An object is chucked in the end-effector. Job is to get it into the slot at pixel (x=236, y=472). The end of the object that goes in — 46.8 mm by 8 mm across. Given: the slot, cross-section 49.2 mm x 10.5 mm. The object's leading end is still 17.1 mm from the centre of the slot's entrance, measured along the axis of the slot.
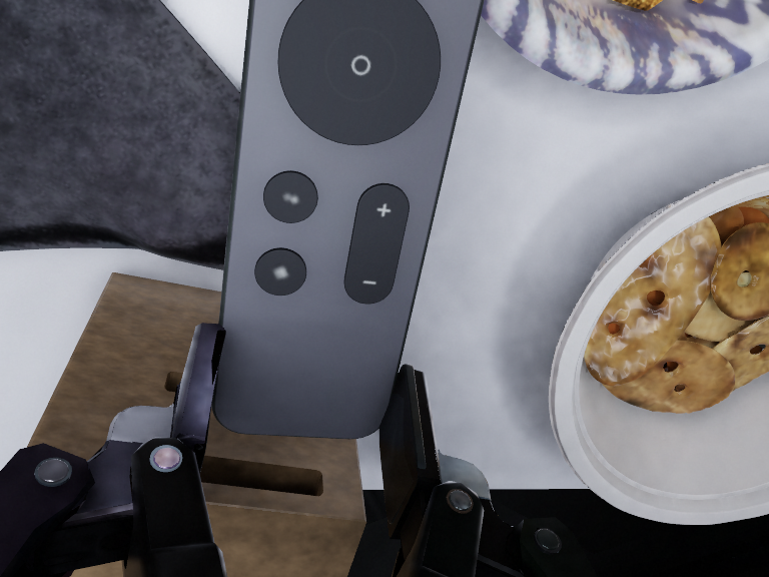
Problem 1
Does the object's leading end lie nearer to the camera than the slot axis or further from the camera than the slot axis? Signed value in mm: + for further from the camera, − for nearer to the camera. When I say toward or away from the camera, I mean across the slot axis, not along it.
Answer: 2.2
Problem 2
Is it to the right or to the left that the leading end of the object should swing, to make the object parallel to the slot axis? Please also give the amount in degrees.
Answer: left, 5°
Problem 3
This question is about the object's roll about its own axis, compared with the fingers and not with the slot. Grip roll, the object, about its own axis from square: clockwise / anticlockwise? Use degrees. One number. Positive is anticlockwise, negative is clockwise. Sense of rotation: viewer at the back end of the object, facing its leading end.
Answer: 2
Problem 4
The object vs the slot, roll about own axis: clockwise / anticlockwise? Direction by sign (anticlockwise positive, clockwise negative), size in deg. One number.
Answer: 1
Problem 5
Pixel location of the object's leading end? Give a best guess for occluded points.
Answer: (296,430)
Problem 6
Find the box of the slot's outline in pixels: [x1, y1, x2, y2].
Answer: [140, 448, 323, 496]
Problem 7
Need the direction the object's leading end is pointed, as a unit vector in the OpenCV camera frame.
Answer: [-0.18, 0.88, 0.44]
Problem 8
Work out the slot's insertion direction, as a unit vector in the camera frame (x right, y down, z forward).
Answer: [-0.27, 0.86, 0.43]
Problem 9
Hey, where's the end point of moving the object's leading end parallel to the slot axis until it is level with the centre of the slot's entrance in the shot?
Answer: (283,477)
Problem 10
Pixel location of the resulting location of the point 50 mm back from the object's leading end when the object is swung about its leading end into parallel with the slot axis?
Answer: (340,269)
